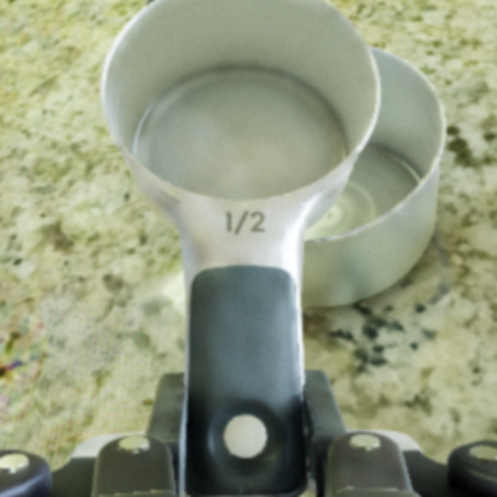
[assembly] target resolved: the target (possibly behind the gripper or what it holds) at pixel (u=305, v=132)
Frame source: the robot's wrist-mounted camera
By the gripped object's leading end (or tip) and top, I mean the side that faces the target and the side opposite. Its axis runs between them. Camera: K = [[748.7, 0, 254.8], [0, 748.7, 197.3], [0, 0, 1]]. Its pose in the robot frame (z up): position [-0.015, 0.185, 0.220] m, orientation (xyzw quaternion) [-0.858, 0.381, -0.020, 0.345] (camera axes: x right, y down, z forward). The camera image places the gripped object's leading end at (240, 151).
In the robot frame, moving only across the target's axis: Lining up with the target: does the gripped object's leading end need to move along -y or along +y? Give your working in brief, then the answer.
Move right ≈ 21.1 mm, along [0.85, -0.52, 0.00]
Move farther from the camera ≈ 10.8 mm, along [0.52, 0.85, 0.00]
y: 21.1 × -0.52 + 10.8 × 0.85 = -1.8 mm
=> -y
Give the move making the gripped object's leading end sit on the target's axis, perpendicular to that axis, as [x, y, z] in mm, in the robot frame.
[23.6, -1.8, 0.0]
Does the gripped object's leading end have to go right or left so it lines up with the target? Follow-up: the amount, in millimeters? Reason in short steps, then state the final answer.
Leading end at (240, 151), target at (305, 132)
Gap along the axis ≈ 11.9 mm
Pushed straight in, it lands at (249, 176)
Its miss has a component of 66.9 px left
Scale that way ≈ 3.17 px/mm
Offset = 66.9 / 3.17 = 21.1 mm
=> 21.1 mm right
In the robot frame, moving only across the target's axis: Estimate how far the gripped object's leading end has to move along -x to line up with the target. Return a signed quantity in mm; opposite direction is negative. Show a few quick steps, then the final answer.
Move right ≈ 21.1 mm, along [0.85, -0.52, 0.00]
Move farther from the camera ≈ 10.8 mm, along [0.52, 0.85, 0.00]
x: 21.1 × 0.85 + 10.8 × 0.52 = 23.6 mm
=> -23.6
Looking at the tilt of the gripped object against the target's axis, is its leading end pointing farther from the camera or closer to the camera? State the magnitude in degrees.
13° farther
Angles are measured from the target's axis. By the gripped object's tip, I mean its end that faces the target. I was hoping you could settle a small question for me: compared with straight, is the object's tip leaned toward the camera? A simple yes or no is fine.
No
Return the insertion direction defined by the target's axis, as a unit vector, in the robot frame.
[0.00, 0.00, -1.00]
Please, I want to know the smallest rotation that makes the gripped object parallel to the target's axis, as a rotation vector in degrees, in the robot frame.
[-17, -3, 0]
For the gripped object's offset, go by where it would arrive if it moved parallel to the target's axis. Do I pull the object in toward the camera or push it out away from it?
Push it out away from the camera, 10.8 mm.
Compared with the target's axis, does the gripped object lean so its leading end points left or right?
Left
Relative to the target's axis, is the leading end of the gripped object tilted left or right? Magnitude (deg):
12° left
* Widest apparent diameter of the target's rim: 263 px
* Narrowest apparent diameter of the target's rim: 190 px
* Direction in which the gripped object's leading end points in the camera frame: [-0.02, 0.48, 0.88]
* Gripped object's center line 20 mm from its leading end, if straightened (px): (222, 104)
